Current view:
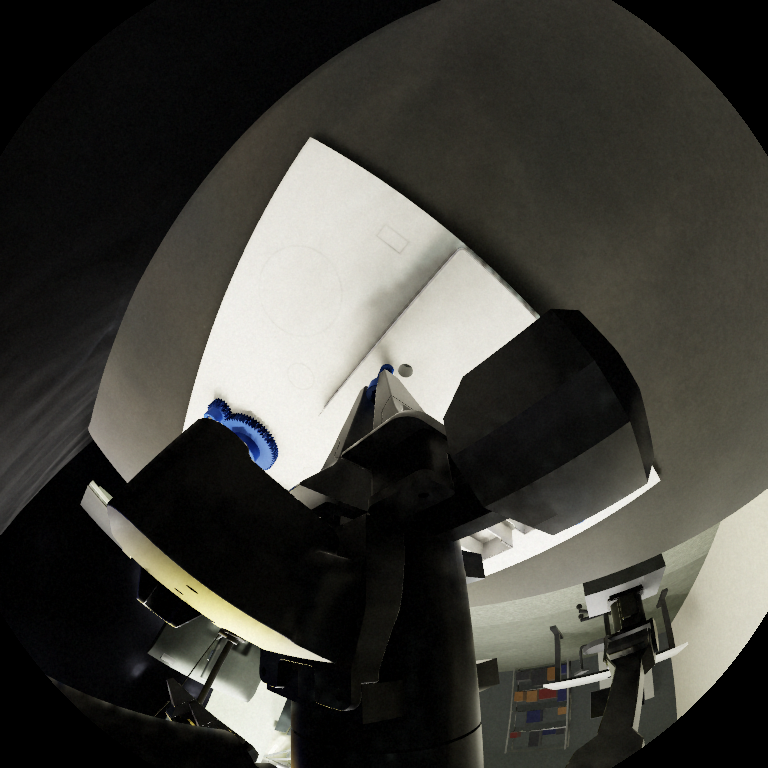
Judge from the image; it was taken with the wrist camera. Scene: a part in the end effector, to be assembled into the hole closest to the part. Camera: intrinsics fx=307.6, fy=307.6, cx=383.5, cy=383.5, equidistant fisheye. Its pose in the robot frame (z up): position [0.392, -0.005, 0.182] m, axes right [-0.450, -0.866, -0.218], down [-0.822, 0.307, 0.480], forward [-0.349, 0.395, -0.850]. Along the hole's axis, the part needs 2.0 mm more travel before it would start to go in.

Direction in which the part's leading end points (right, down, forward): [0.18, -0.51, 0.84]
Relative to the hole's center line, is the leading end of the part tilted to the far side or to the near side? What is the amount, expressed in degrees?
Can't tell exactly from this view: somewhere between 18° to the near side and 20° to the far side. A closer look or another angle would help.
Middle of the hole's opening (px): x=405, y=370
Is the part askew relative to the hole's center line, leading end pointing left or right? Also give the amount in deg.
Can't tell exactly from this view: probably between 19° left and 18° right. A closer look or another angle would help.
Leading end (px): x=387, y=369
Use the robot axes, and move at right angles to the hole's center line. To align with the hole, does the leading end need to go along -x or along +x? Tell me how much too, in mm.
-x, 5.4 mm
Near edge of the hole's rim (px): x=408, y=364
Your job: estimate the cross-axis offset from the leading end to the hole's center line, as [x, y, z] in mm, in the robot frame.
[-5.4, -9.2, 0.0]
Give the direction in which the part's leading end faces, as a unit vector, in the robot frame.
[0.04, 0.02, -1.00]
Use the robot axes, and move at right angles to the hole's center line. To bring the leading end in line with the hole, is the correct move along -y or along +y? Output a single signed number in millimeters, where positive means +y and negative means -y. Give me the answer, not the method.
-9.2
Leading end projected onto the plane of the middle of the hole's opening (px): x=388, y=368
